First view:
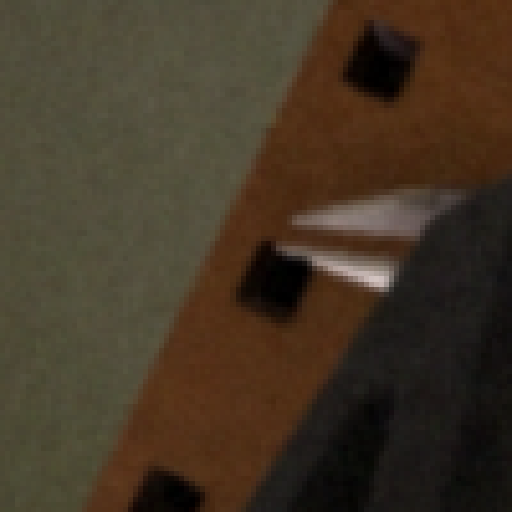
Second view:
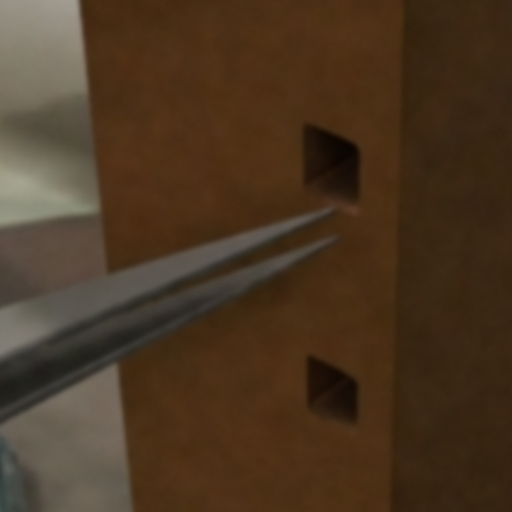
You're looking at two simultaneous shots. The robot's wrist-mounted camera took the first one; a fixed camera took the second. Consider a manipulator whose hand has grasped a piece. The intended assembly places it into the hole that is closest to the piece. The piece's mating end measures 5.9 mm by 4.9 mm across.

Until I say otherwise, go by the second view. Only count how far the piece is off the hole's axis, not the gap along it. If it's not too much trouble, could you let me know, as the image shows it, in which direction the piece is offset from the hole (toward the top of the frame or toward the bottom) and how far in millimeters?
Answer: Toward the bottom of the frame, 4.1 mm

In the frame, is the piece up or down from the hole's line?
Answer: It's down from the line in the frame.

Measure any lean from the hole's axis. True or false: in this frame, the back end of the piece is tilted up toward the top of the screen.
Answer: True

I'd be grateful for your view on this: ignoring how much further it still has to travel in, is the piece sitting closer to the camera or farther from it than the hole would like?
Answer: farther

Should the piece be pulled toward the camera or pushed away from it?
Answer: pulled

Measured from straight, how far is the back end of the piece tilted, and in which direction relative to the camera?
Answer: 21°, away from the camera
